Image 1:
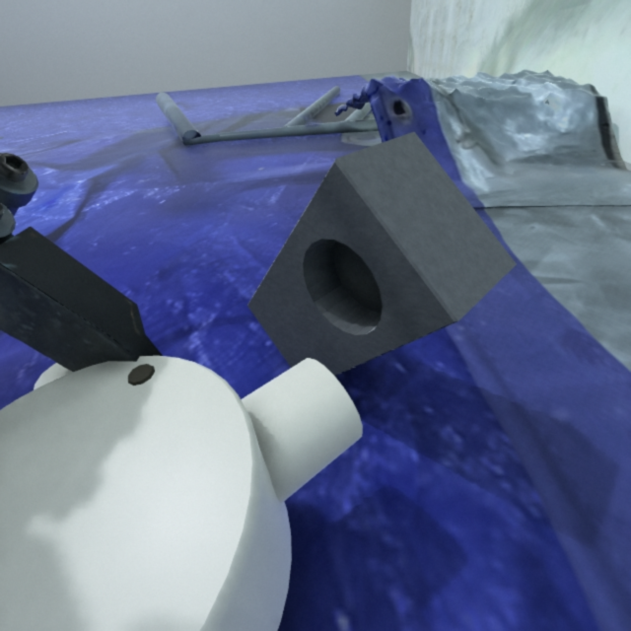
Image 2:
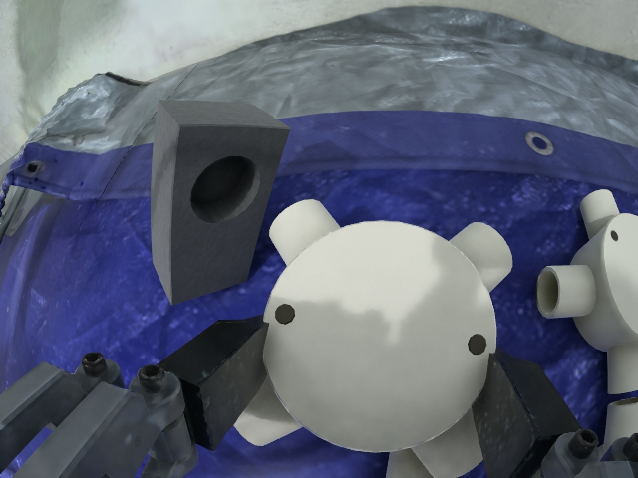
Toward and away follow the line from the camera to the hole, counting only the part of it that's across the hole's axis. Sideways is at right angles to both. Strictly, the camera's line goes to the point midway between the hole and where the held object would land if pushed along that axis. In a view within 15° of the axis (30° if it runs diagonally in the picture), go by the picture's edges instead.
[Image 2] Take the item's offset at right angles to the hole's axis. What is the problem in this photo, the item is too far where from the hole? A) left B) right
B
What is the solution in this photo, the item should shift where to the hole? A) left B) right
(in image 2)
A
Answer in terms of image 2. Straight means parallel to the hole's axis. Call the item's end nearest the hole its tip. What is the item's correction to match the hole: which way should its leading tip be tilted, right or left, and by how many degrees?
Left, 9 degrees
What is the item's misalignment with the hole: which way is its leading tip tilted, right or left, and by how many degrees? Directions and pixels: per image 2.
Right, 9 degrees
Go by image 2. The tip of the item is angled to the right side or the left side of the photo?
It is angled to the right side.
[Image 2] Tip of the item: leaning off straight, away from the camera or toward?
Toward
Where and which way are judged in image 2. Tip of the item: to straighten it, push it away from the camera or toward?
Away
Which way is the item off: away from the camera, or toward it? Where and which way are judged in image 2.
away
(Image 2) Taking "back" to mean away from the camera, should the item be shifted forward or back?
forward
